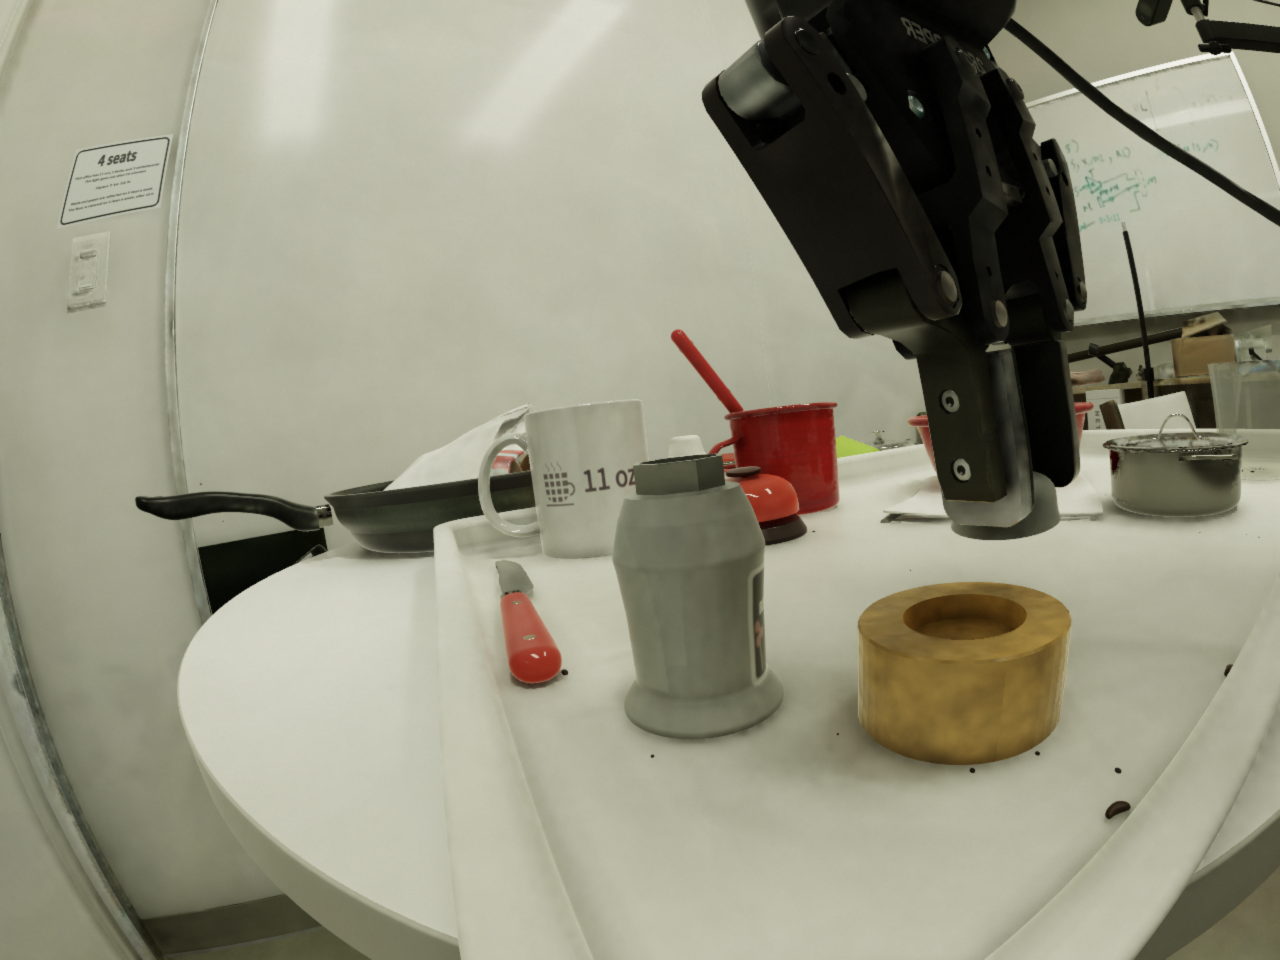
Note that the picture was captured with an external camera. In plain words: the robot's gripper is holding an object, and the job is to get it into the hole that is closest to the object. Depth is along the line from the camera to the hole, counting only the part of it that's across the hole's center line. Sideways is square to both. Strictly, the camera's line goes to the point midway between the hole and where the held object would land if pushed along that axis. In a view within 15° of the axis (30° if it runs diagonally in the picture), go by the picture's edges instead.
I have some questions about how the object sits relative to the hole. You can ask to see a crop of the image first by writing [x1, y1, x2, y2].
[830, 410, 1170, 750]
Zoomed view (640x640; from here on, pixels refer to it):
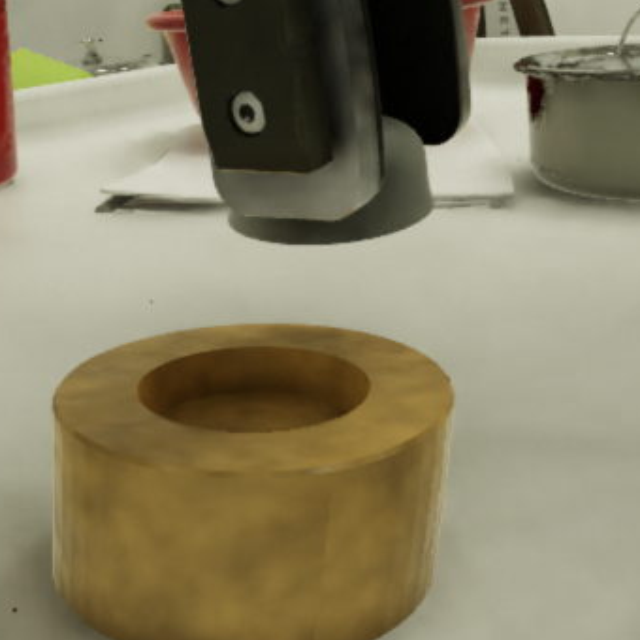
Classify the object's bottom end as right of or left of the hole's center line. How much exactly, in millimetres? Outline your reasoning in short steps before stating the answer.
Leading end at (330, 208), hole at (253, 385)
Gap along the axis ≈ 18.7 mm
Pushed straight in, it lands at (330, 341)
Its miss has a component of 74.9 px right
Scale that way ≈ 7.15 px/mm
Offset = 74.9 / 7.15 = 10.5 mm
Answer: Right, 10.5 mm
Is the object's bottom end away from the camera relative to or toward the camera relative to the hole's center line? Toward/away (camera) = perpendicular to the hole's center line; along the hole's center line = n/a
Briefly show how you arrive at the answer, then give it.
Leading end at (330, 208), hole at (253, 385)
Gap along the axis ≈ 18.7 mm
Pushed straight in, it lands at (330, 341)
Its miss has a component of 43.3 px away from the camera
Scale that way ≈ 2.5 px/mm
Offset = 43.3 / 2.5 = 17.3 mm
Answer: Away
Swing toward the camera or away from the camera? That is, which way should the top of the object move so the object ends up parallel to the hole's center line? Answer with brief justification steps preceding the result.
Leading end at (330, 208)
10 mm back along its center line: (325, 136)
If it were straight, that would be at (328, 135)
The difference has a component of 1.0 px toward the camera
At about 1.11 px/mm, that's 1.0 / 1.11 = 0.9 mm
Its top leans asin(0.9 / 10) = 5° that way, so its leading end points away from the camera
Answer: Away
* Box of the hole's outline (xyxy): [136, 346, 370, 432]
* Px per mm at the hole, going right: 7.5
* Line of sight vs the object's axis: 73°
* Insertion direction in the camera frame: [0.12, 0.99, 0.09]
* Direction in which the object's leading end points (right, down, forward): [0.21, 0.97, 0.13]
